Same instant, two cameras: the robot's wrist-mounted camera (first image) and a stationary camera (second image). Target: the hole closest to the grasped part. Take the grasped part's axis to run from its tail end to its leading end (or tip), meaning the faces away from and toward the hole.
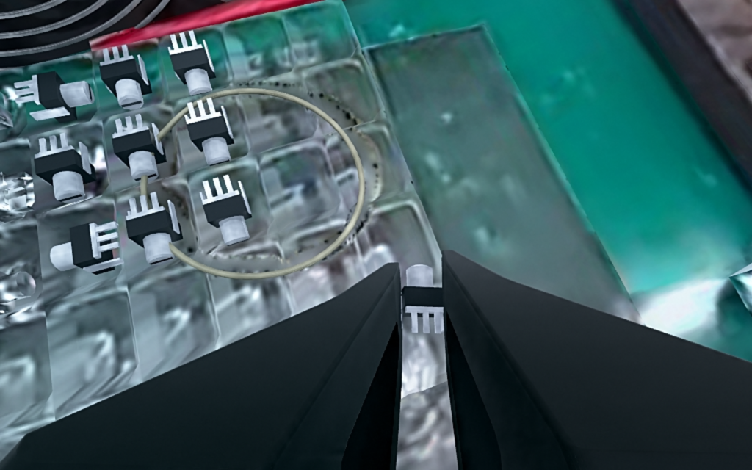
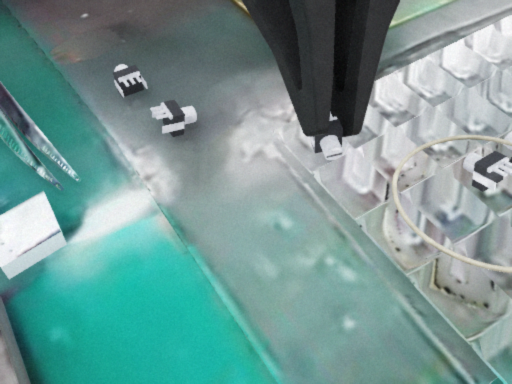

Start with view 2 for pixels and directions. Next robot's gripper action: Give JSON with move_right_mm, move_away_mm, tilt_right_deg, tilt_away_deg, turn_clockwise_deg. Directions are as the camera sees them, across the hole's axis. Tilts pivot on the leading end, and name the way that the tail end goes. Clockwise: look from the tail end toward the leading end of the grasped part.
{"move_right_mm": -4.6, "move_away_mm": 3.5, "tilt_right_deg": 3, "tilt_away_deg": 6, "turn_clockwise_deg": 0}
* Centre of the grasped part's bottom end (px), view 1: (416, 307)
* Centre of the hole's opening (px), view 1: (428, 329)
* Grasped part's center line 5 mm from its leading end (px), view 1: (420, 302)
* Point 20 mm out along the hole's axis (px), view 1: (444, 316)
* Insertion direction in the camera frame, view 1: [-0.05, 0.34, 0.94]
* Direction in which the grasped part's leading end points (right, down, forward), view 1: [-0.13, 0.41, 0.90]
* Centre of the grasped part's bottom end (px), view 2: (326, 145)
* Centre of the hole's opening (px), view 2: (313, 140)
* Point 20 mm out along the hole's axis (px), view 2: (316, 96)
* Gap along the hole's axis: 2 mm
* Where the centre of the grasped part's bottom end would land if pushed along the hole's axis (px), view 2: (326, 148)
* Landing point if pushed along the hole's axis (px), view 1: (415, 308)
